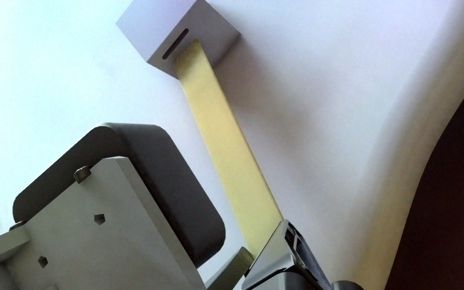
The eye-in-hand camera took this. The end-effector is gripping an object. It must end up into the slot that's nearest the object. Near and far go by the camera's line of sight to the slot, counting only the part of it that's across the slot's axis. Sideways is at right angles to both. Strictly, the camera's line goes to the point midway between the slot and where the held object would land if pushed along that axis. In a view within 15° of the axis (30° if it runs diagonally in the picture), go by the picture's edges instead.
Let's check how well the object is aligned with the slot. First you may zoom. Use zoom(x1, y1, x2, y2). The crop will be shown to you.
zoom(130, 0, 270, 140)
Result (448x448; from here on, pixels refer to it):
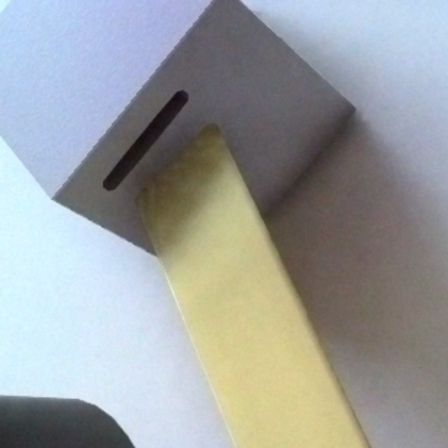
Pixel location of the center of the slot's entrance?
(145, 141)
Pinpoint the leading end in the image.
(175, 163)
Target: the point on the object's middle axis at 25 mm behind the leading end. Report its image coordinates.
(210, 242)
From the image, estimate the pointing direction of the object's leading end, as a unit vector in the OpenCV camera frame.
[-0.36, -0.79, 0.50]
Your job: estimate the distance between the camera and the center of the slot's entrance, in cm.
28.5 cm
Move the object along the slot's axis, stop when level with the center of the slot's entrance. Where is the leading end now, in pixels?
(164, 151)
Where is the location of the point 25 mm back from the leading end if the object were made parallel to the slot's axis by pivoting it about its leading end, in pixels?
(234, 229)
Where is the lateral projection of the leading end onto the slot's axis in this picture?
(156, 153)
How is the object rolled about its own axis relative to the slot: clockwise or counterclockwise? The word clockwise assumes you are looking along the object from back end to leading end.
Counterclockwise
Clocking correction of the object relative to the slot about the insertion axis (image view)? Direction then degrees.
CW 5 deg
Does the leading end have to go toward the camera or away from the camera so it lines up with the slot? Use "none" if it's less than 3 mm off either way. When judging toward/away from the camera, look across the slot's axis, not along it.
Toward
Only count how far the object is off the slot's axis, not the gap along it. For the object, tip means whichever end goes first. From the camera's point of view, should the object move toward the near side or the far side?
Toward the near side.
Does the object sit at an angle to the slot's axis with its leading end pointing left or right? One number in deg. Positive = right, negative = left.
13
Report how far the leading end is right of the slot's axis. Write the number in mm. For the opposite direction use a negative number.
2
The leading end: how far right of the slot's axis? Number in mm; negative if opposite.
2
